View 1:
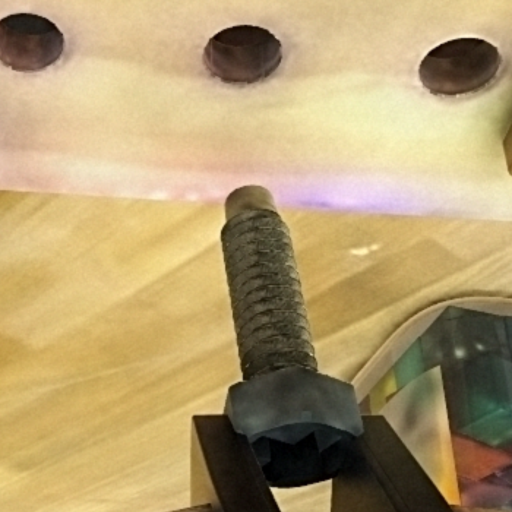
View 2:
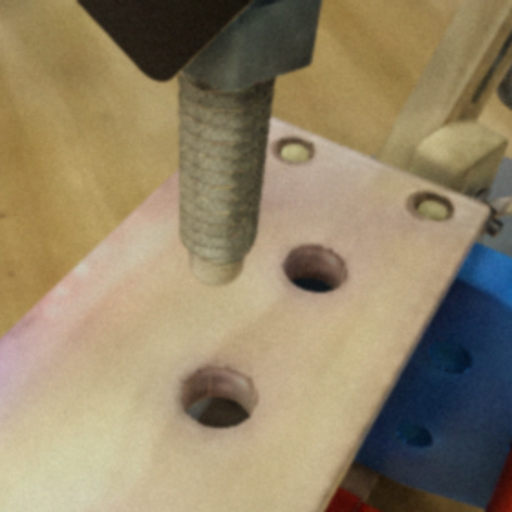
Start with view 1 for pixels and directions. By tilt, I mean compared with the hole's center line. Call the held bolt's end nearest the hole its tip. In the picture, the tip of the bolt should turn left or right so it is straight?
right

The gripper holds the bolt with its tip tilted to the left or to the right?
The tip is tilted to the left.

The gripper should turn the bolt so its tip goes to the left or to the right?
So the tip goes to the right.

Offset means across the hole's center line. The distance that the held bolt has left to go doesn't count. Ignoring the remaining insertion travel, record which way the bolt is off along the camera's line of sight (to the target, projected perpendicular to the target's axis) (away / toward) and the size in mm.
Away, 2.1 mm

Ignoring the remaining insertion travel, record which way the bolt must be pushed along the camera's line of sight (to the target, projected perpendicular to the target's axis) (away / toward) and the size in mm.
Toward, 2.1 mm

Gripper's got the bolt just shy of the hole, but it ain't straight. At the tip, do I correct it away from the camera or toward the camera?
Toward
